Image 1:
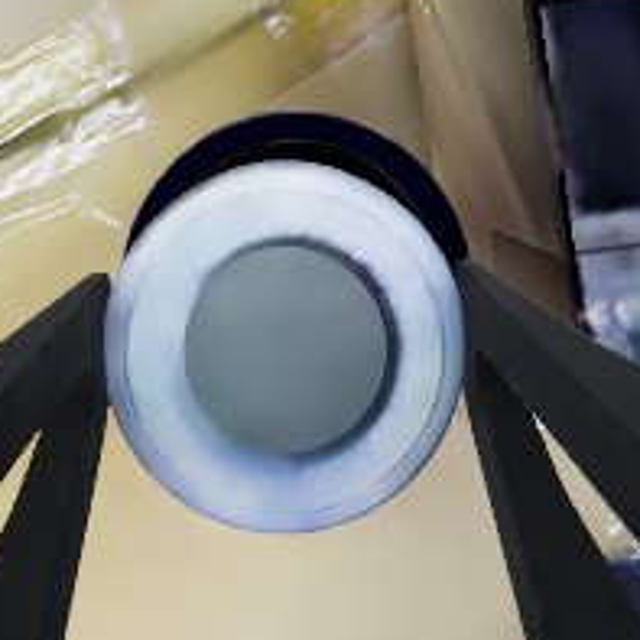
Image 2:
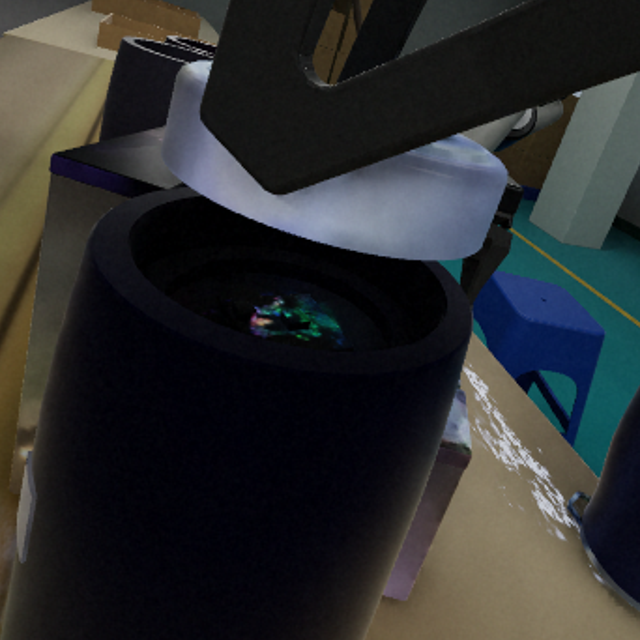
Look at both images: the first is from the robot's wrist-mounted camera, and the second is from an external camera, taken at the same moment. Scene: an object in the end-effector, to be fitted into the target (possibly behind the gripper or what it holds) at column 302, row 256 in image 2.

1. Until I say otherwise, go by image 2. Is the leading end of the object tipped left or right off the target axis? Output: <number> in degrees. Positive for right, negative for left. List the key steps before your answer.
Leading end at (334, 186)
10 mm back along its center line: (349, 136)
If it were straight, that would be at (348, 136)
The difference has a component of 0.3 px right
At about 5.48 px/mm, that's 0.3 / 5.48 = 0.1 mm
Its tail end leans asin(0.1 / 10) = 1° that way, so its leading end points left
Final answer: -1
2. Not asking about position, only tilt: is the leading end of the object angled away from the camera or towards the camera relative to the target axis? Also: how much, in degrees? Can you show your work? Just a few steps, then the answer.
If it were straight, the object would be seen about 74° from end-on
It's seen about 75° from end-on
Its tail end leans 75 - 74 = 1° away from the camera, so its leading end points towards the camera
Final answer: towards, 1°
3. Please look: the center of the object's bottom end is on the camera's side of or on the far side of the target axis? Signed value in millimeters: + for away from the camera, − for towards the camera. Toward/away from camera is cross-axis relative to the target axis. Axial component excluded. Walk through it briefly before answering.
Image 2: leading end at (334, 186), target at (302, 256)
Image 1: leading end at (284, 324), target at (296, 289)
Let g be the gap along the axis, d the offset away from image 2's camera, and s the offset to the right in image 2
s ≈ 2.1 mm
In image 2 it looks 14.2 mm out along the axis: 0.91 g + 0.41 d = 14.2
In image 1 it looks -2.4 mm across the axis (right is positive): 0.98 d + 0.2 s = -2.4
Solving: g = 16.9 mm, d = -2.9 mm
Final answer: -2.9
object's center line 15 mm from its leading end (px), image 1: (285, 350)
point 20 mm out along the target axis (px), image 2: (329, 164)
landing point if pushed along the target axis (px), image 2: (310, 265)
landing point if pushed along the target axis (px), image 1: (284, 302)
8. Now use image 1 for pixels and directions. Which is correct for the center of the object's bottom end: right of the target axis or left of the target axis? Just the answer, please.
left
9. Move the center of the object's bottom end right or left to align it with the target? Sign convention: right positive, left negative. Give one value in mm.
2.3
